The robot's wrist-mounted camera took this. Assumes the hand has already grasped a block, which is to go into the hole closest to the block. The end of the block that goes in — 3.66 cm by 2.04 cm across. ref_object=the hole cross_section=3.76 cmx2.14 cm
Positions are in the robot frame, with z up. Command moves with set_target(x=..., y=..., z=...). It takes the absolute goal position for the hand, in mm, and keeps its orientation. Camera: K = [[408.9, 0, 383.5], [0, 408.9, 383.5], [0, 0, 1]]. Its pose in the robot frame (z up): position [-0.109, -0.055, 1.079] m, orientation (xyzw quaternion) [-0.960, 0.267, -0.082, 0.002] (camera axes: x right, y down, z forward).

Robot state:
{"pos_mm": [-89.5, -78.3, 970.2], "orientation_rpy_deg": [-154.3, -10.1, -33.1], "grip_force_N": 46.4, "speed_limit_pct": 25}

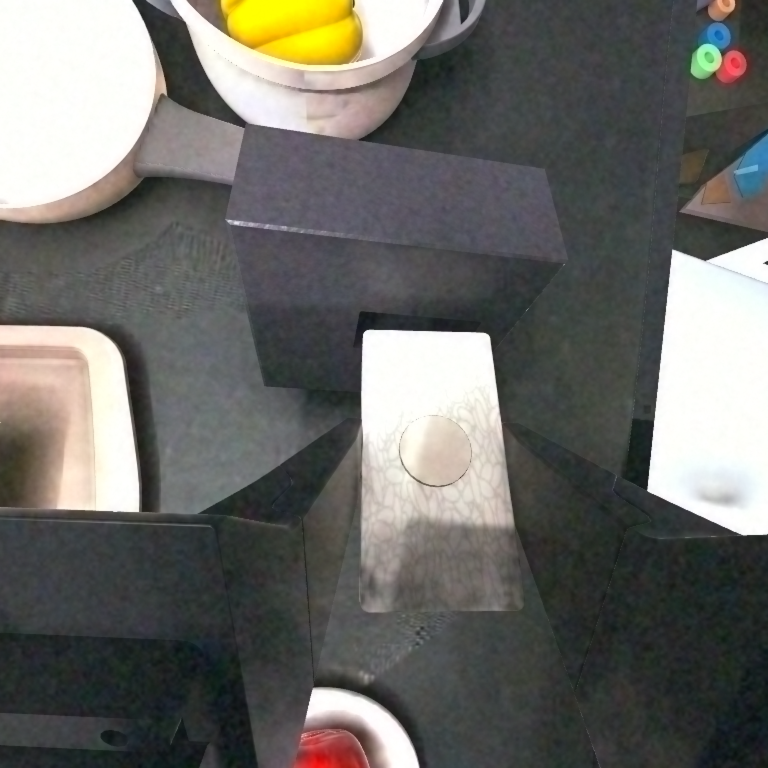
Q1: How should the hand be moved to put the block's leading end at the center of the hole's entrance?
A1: set_target(x=-87.8, y=-73.6, z=963.7)
